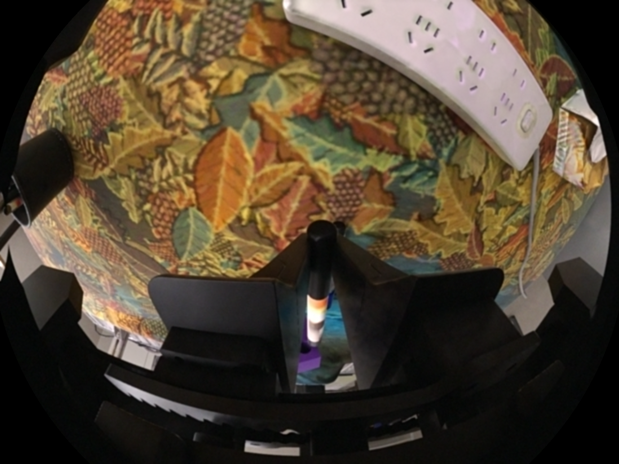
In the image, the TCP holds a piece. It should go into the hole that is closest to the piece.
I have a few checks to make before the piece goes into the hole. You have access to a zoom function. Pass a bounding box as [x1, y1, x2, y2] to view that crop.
[260, 300, 360, 400]
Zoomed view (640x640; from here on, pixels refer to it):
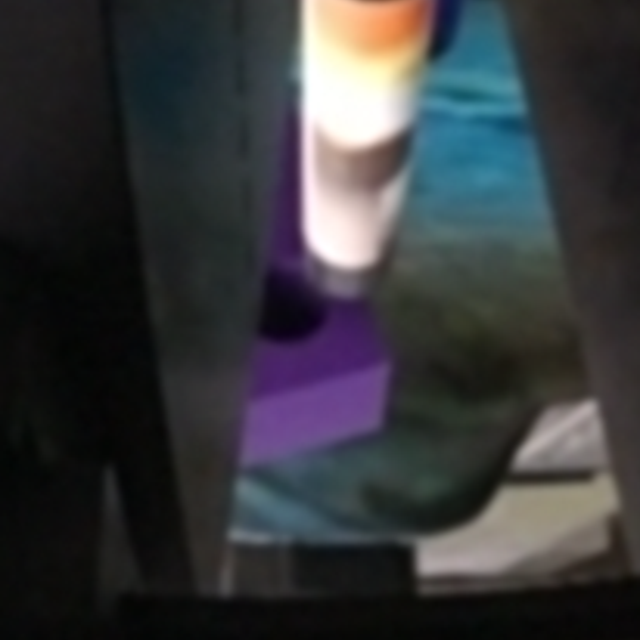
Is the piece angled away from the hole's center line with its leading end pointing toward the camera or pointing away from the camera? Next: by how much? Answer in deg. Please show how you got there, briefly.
If it were straight, the piece would be seen about 21° from end-on
It's seen about 20° from end-on
Its back end leans 21 - 20 = 1° toward the camera, so its leading end points away from the camera
Final answer: away, 1°
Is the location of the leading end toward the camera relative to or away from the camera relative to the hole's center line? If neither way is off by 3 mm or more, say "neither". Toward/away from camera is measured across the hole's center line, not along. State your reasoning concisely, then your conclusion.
Leading end at (348, 263), hole at (284, 299)
Gap along the axis ≈ 1.9 mm
Pushed straight in, it lands at (348, 268)
Its miss has a component of 31.4 px away from the camera
Scale that way ≈ 6.39 px/mm
Offset = 31.4 / 6.39 = 4.9 mm
Final answer: away
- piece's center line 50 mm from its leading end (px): (360, 111)
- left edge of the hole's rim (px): (236, 299)
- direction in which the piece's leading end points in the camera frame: [-0.01, 0.75, 0.66]
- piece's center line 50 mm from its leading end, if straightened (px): (356, 103)
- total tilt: 1°
